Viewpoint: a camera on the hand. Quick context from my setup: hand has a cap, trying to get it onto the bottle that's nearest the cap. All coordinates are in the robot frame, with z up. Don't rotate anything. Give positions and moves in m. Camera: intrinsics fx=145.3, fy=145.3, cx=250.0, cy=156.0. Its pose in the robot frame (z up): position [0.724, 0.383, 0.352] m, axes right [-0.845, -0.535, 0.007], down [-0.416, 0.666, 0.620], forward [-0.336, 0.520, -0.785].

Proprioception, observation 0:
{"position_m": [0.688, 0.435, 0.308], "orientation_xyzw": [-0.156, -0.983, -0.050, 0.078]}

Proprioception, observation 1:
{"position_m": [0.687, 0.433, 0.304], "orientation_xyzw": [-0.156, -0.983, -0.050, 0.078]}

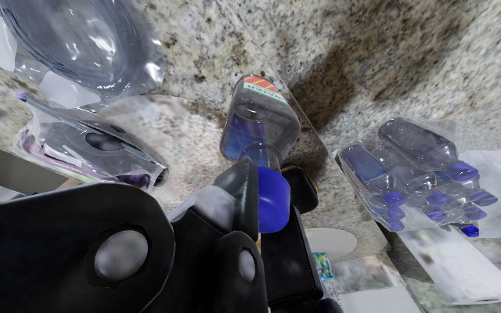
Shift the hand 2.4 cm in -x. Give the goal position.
[0.663, 0.433, 0.304]
